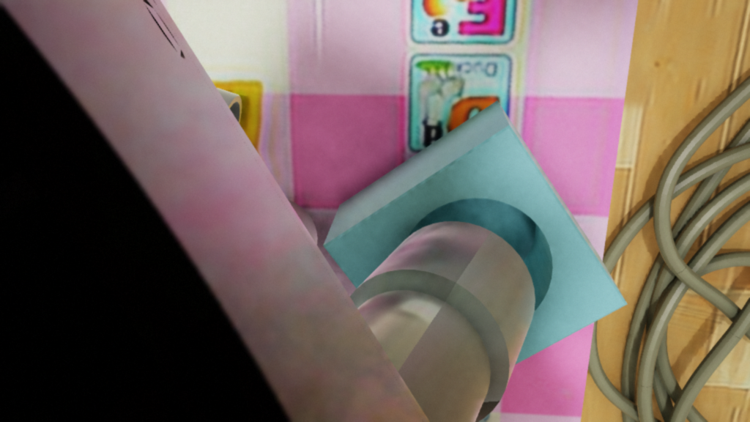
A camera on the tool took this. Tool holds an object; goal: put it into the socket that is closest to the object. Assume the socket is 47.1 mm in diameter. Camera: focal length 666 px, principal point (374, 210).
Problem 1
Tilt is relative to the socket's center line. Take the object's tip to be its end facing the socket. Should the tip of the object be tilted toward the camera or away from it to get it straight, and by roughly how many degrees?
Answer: Toward the camera, 3°
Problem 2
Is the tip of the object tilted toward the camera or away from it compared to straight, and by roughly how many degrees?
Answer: Away from the camera, 3°
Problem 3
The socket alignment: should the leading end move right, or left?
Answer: right
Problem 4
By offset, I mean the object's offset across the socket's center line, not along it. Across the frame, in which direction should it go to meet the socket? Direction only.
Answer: right
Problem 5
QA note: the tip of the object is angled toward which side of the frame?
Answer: Right
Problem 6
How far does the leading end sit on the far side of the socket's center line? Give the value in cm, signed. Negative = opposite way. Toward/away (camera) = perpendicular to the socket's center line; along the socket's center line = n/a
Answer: 0.0
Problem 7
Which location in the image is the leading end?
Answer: (458, 292)
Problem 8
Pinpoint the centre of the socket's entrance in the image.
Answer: (475, 269)
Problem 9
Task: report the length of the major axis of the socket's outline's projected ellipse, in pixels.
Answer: 153
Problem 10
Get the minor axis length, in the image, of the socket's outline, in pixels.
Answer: 137
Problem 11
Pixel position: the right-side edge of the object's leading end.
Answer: (535, 294)
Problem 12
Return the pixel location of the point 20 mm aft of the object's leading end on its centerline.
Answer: (439, 323)
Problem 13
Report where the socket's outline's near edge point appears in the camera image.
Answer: (467, 198)
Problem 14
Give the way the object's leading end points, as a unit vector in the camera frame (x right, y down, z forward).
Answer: [0.38, -0.30, 0.88]
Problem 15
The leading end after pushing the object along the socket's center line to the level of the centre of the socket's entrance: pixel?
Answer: (457, 272)
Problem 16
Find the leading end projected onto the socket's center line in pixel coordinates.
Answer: (478, 290)
